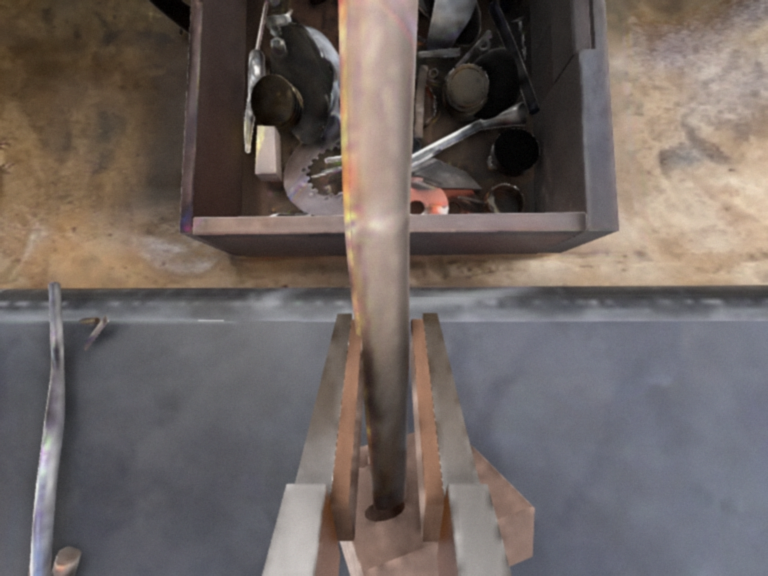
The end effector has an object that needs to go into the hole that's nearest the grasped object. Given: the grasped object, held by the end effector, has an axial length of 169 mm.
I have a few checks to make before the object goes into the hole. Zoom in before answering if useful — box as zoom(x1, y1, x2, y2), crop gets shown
zoom(300, 370, 490, 560)
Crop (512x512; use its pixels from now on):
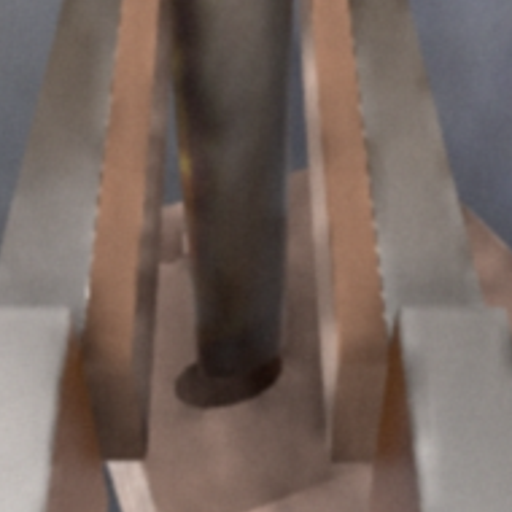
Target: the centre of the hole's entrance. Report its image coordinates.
(228, 376)
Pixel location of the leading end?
(241, 359)
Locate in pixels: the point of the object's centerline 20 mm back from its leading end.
(239, 232)
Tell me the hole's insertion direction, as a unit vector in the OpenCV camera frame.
[0.05, 0.97, 0.22]
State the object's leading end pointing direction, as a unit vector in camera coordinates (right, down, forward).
[0.02, 0.92, 0.40]
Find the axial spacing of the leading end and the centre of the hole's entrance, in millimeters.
2.8
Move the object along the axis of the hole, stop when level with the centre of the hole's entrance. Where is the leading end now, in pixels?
(242, 379)
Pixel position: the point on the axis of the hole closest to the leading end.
(227, 356)
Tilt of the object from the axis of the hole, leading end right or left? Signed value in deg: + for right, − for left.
-1
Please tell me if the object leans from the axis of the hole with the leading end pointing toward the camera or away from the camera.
away
